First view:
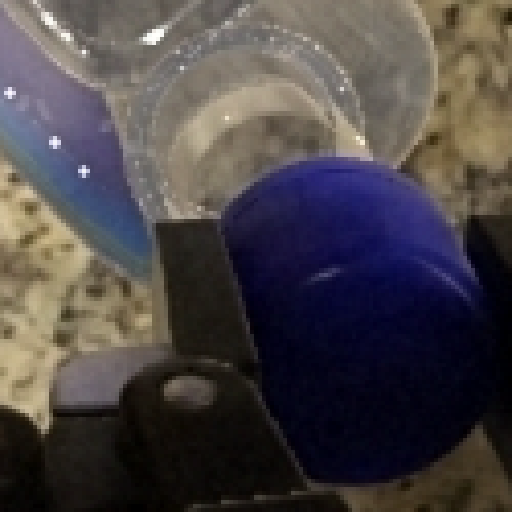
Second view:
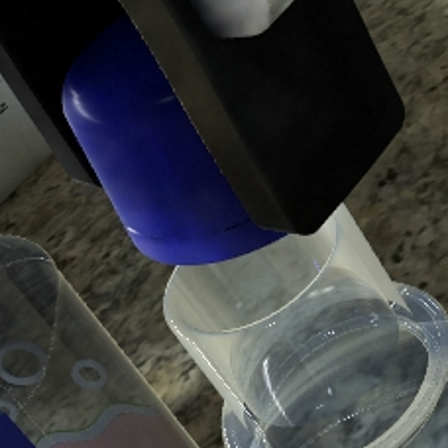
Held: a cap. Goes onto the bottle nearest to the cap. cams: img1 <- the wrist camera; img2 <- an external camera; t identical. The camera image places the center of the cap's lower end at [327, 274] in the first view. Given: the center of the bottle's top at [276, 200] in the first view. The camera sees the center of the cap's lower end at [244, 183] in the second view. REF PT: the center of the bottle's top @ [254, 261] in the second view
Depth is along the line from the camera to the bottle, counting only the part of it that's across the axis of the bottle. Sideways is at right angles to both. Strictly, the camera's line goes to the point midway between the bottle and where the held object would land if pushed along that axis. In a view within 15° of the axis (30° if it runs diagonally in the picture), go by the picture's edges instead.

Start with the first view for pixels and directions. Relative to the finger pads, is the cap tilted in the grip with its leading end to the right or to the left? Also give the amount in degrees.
0°
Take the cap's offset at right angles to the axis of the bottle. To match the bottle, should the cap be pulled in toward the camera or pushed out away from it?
Pulled in
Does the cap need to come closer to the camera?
Yes.
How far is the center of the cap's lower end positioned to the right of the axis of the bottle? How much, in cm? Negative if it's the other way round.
0.09
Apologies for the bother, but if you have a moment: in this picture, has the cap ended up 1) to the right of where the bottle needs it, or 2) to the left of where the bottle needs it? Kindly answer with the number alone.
1
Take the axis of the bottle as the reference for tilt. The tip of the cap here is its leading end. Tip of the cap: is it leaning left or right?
Right.
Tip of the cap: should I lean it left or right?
Left.
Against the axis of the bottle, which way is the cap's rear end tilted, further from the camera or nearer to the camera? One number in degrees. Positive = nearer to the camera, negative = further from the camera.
-3
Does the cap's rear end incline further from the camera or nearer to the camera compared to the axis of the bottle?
further
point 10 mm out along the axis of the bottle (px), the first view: [294, 232]
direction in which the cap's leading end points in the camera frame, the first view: [-0.03, -0.34, 0.94]
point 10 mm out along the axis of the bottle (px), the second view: [213, 201]
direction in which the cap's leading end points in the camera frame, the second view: [0.38, 0.81, 0.45]
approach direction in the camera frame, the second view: [0.47, 0.76, 0.45]
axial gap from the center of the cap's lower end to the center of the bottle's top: 0.51 cm
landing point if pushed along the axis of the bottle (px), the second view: [263, 212]
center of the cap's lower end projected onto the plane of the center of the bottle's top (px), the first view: [317, 256]
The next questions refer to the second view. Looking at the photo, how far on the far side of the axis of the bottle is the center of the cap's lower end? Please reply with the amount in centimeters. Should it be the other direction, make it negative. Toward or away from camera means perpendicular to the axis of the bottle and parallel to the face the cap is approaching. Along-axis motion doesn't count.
0.82
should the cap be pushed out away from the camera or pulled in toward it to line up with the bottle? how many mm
pulled in toward the camera, 8.2 mm
